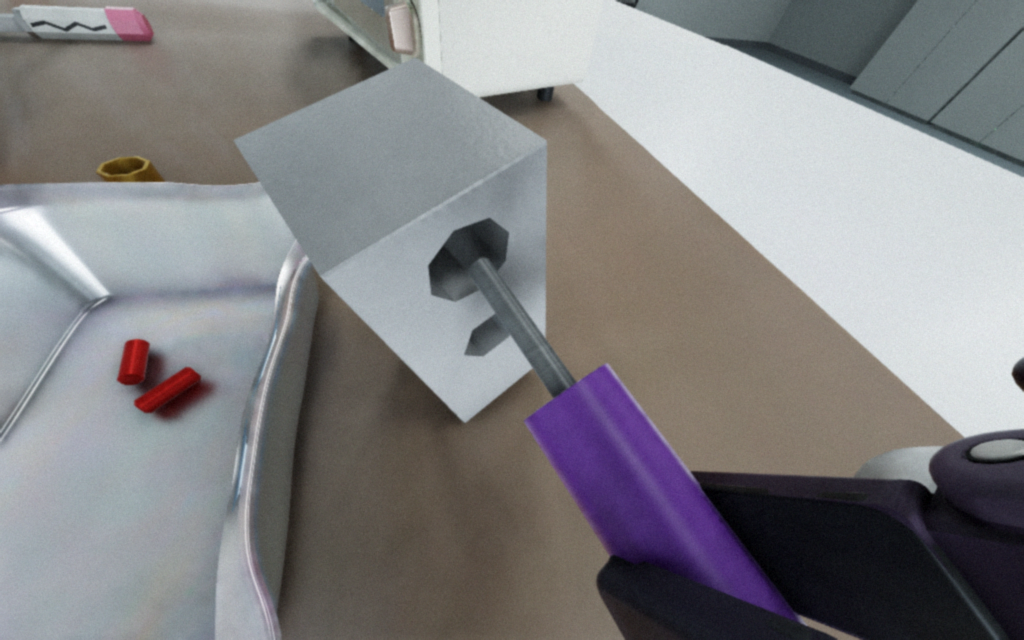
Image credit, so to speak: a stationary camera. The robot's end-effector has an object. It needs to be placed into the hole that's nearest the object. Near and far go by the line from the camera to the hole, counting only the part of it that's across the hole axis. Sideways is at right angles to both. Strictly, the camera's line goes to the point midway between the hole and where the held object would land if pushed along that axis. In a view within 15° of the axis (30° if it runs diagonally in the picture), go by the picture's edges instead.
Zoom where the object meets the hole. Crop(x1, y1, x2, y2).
crop(330, 120, 790, 580)
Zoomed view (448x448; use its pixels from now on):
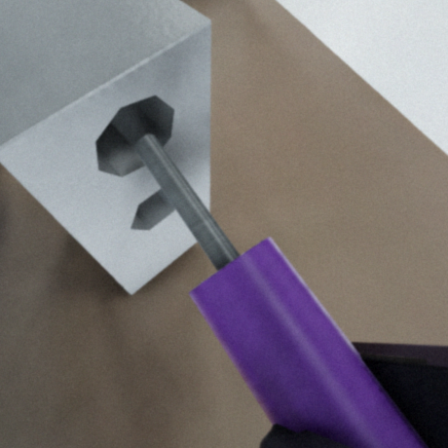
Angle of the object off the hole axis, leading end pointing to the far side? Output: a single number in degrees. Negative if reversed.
-9
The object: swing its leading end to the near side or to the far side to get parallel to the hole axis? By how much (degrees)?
far side, 9°
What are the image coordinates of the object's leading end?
(143, 140)
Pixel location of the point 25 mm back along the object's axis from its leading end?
(200, 222)
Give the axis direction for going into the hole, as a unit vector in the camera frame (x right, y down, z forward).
[-0.63, -0.65, 0.42]
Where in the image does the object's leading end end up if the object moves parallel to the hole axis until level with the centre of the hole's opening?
(140, 137)
